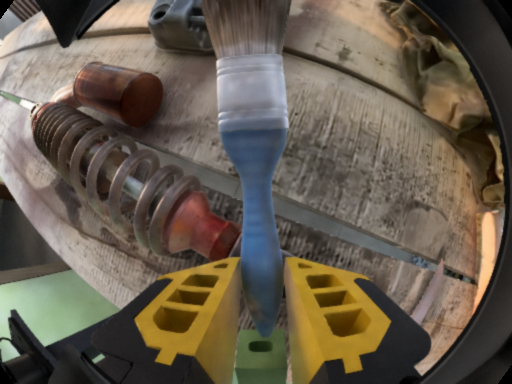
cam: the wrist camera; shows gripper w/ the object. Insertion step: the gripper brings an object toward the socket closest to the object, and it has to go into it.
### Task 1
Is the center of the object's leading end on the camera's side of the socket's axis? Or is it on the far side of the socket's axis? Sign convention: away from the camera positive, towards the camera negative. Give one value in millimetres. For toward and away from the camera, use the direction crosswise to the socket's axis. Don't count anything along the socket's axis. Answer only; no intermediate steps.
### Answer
1.3
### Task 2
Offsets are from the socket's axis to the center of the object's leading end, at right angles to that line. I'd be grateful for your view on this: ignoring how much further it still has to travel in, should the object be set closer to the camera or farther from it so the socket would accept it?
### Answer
closer
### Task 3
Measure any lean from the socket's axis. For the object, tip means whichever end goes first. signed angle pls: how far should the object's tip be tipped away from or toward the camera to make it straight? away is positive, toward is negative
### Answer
+4°
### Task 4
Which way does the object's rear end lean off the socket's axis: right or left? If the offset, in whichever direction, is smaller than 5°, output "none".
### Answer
none
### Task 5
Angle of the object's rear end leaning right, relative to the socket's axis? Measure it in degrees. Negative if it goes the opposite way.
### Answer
-1
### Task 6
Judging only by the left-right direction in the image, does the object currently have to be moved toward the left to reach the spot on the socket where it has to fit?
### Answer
Yes
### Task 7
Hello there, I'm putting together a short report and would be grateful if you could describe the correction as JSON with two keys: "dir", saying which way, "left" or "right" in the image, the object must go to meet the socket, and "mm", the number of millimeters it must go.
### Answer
{"dir": "left", "mm": 2.8}
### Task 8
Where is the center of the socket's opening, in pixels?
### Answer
(260, 346)
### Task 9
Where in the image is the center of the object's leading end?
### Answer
(265, 336)
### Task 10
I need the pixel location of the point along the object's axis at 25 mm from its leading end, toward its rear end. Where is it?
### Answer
(263, 302)
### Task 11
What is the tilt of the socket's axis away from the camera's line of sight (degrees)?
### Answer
37
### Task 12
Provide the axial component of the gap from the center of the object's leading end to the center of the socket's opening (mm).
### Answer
7.5
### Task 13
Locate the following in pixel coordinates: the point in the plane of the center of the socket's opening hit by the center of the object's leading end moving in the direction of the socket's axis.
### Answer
(265, 344)
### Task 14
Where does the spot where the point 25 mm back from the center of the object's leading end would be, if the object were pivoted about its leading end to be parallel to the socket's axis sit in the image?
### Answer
(264, 304)
